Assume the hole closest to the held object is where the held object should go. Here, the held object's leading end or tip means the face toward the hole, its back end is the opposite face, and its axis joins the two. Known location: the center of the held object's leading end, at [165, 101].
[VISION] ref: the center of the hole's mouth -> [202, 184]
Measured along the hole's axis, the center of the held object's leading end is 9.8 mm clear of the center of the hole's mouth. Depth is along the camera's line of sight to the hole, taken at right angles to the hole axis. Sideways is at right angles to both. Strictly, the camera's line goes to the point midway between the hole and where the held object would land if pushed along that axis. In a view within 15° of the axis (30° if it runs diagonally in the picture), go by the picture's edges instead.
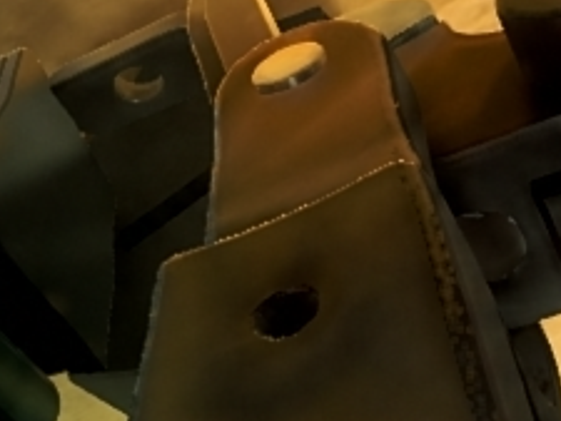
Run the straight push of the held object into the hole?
No. Turn the held object 22 deg counterclockwise, as seen from its back end. Move the held object 4 mm left and 4 mm closer to the camera. Then guide it straight in.
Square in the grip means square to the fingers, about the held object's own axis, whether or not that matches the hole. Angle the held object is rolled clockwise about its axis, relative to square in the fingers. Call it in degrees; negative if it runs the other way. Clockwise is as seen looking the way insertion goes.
13
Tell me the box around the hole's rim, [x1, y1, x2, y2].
[118, 114, 290, 252]
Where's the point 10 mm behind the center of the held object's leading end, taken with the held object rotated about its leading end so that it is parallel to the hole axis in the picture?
[113, 49]
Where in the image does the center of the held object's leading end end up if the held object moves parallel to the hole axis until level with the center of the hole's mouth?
[210, 147]
